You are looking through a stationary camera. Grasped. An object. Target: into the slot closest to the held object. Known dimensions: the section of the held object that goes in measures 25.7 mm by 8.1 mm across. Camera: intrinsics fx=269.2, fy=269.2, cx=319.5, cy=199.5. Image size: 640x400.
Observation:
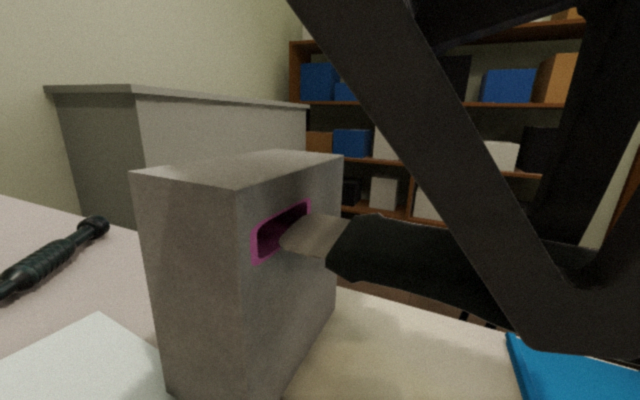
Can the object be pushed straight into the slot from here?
No. Twist the object 8 degrees clockwise, as seen from its back end. Then slide it straight in.
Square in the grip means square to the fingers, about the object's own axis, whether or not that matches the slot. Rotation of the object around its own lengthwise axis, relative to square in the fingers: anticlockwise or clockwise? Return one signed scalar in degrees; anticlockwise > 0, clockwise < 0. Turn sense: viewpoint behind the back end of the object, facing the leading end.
6
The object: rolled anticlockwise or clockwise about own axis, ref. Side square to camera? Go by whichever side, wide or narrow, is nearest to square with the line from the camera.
anticlockwise
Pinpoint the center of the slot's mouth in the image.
(285, 227)
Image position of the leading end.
(291, 226)
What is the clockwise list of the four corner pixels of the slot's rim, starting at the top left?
(256, 227), (307, 199), (306, 226), (258, 262)
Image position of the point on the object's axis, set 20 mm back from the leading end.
(355, 241)
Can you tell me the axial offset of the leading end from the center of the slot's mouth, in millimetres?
1.8
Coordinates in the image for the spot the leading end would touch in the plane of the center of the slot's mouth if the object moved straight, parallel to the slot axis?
(285, 225)
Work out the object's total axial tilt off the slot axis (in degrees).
1
